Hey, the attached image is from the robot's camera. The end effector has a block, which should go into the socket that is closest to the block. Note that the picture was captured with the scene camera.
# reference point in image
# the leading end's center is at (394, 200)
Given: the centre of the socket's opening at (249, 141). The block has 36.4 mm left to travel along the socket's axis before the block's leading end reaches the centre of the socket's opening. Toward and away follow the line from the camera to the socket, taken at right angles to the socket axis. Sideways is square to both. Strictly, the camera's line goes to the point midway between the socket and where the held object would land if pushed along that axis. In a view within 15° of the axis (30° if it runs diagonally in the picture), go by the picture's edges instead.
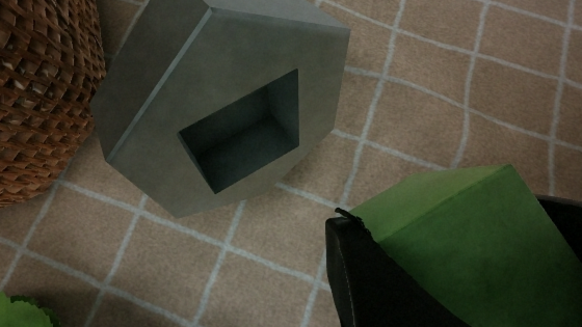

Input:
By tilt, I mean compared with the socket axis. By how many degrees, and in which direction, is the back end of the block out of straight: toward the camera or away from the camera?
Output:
24°, away from the camera
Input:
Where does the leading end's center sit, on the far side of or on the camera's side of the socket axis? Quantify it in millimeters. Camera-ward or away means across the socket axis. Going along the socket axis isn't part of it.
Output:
far side, 14 mm
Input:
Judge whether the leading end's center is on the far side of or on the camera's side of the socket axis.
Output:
far side
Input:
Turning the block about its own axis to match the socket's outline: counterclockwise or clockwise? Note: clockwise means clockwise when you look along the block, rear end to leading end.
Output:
clockwise
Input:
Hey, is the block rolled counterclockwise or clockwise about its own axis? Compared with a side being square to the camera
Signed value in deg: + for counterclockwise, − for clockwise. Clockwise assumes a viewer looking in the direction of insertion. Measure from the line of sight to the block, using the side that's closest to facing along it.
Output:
-22
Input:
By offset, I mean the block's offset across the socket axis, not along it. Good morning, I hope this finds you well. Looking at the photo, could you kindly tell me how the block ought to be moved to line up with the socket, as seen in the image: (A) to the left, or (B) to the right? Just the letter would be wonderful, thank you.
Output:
A
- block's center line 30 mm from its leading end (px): (459, 300)
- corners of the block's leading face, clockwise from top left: (323, 225), (413, 172), (510, 159), (363, 245)
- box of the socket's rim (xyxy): [173, 66, 299, 194]
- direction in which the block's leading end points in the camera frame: [-0.51, -0.86, 0.09]
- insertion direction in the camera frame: [-0.47, -0.72, 0.51]
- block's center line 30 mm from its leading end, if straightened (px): (502, 310)
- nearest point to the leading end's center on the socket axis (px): (321, 240)
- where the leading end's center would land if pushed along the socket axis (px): (312, 117)
